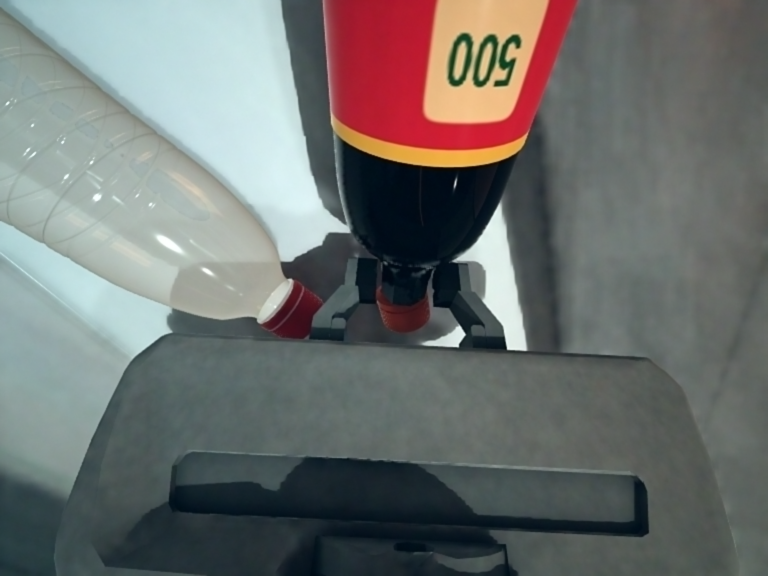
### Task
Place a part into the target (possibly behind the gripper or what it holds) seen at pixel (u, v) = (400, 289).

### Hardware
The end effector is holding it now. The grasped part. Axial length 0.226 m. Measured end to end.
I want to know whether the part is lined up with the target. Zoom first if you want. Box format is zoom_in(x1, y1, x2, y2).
zoom_in(280, 120, 510, 350)
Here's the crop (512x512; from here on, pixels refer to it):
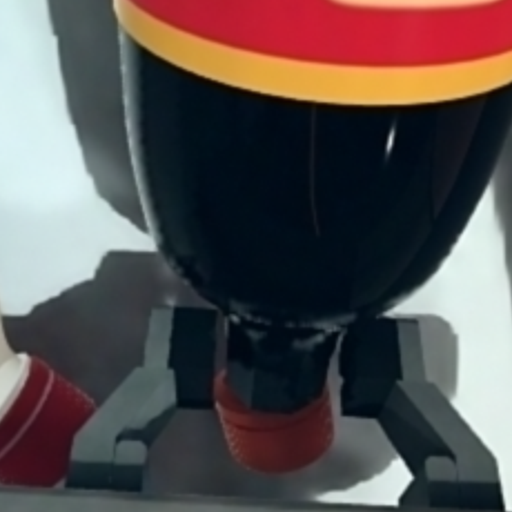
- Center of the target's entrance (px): (269, 378)
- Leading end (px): (274, 375)
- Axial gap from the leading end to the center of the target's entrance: 0.0062 m
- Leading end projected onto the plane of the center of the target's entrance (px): (279, 396)
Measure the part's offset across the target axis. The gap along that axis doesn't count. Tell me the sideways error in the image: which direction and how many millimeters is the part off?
Right, 1.5 mm
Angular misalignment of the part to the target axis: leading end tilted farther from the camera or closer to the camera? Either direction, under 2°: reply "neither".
Farther
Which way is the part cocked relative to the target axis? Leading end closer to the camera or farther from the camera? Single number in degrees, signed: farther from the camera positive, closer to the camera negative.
+16.3
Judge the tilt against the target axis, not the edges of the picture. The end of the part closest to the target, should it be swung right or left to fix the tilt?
It should be swung right.
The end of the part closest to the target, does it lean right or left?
It leans left.
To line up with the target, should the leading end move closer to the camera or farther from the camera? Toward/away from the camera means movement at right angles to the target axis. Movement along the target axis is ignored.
Farther
